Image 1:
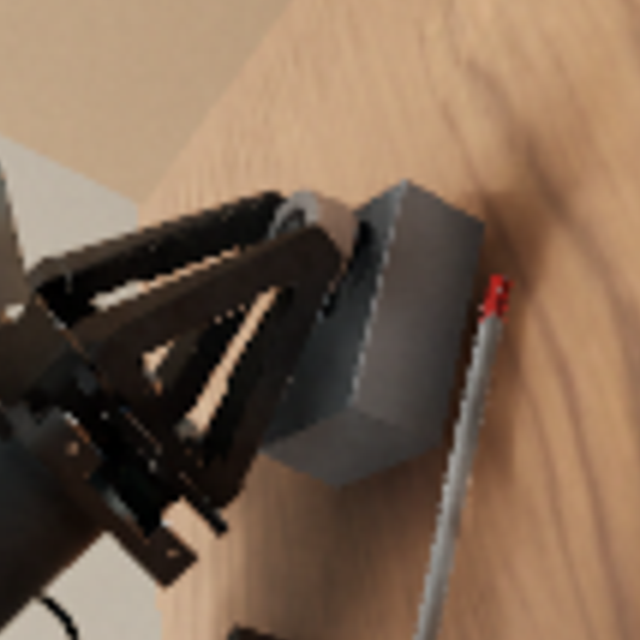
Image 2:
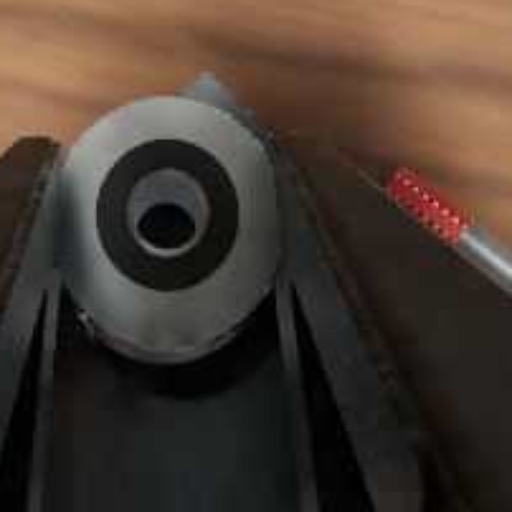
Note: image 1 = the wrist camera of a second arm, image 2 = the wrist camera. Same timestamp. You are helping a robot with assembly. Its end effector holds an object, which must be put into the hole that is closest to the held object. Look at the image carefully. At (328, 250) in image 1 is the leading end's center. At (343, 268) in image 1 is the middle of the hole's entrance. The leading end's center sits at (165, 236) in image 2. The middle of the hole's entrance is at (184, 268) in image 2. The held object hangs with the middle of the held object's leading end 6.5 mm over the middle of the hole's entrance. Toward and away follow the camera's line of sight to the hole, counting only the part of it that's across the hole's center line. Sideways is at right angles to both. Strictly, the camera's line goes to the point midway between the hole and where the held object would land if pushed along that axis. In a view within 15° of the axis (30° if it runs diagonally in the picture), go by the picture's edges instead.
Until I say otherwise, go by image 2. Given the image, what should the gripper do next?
Swing the object's rear end 4° to the left and 6° away from the viewer, pivoting on its leading end. Shift the object 2 mm to the right and 3 mm toward the viewer. Then guide it straight in.

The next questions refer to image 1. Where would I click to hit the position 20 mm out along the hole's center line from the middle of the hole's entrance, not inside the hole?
(288, 240)

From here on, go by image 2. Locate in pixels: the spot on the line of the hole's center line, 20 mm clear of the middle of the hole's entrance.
(174, 219)

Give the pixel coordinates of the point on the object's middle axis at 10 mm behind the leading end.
(167, 218)

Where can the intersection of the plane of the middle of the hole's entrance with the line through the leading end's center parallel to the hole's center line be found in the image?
(169, 251)

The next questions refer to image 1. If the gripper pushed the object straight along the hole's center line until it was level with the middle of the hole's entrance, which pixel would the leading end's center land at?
(345, 259)
